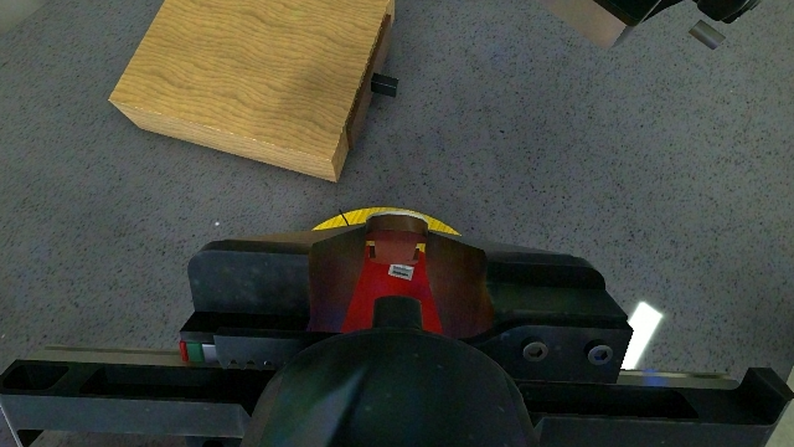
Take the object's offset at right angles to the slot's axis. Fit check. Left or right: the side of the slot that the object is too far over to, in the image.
Left
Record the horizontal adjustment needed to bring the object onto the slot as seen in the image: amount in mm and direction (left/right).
4.9 mm right
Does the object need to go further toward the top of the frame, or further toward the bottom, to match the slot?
Further toward the bottom
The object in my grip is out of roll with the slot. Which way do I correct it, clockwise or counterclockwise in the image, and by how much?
Clockwise, by 12°.
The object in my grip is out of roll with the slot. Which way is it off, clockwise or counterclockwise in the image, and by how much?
Counterclockwise, by 12°.
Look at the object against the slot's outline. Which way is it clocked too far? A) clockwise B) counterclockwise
B
